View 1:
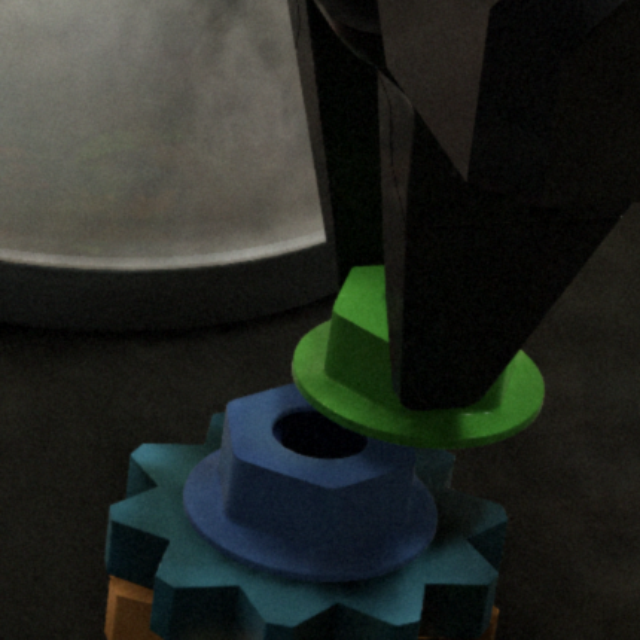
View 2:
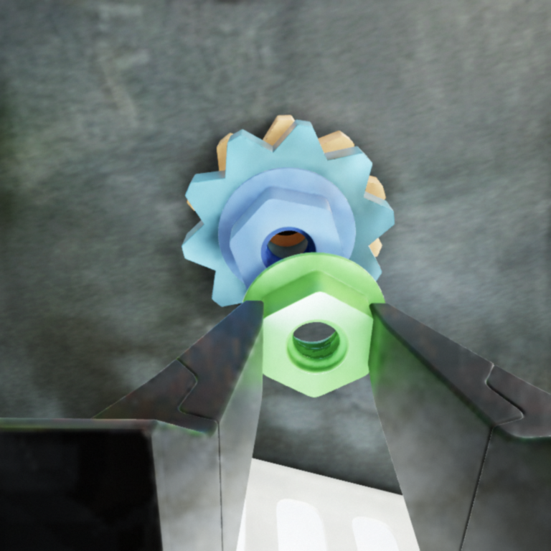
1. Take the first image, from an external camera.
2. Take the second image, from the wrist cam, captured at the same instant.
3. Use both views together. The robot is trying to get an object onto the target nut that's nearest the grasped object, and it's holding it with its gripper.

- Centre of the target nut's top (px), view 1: (320, 431)
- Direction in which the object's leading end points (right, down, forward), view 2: [-0.01, -0.43, 0.90]
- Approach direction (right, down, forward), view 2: [-0.01, -0.43, 0.90]
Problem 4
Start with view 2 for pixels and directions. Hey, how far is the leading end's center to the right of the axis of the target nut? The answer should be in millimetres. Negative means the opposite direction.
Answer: +3.8
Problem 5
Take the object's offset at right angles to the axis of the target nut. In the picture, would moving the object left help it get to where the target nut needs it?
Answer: Yes
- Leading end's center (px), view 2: (312, 318)
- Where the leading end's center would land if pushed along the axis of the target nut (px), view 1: (415, 401)
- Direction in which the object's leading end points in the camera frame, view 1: [-0.16, 0.88, 0.44]
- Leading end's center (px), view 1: (417, 384)
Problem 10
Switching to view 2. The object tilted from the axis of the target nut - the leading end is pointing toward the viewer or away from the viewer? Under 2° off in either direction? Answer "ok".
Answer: ok
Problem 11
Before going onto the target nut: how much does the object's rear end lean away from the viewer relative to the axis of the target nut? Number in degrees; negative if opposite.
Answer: +0.2
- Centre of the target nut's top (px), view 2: (288, 253)
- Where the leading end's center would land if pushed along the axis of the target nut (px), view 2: (311, 312)
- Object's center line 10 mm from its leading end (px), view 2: (316, 341)
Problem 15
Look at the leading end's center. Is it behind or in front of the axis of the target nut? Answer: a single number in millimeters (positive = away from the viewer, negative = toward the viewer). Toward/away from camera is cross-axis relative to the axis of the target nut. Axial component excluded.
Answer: +15.9
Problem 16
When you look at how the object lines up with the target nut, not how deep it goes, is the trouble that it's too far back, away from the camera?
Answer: Yes
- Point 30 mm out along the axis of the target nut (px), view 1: (347, 230)
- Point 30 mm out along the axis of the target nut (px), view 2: (294, 321)
